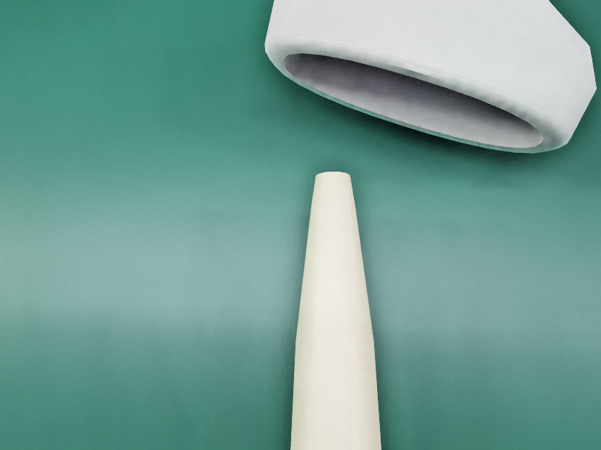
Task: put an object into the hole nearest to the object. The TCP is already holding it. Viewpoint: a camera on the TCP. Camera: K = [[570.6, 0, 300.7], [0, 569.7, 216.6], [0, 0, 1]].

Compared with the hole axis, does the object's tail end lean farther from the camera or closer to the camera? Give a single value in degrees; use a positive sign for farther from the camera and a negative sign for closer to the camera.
-1
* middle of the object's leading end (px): (332, 176)
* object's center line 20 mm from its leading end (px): (335, 439)
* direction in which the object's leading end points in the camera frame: [0.00, -0.98, 0.19]
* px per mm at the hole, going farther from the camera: 4.9
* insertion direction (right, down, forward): [0.35, -0.92, 0.15]
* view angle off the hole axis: 67°
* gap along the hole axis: 8.2 mm
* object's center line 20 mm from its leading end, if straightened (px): (241, 419)
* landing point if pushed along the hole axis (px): (366, 85)
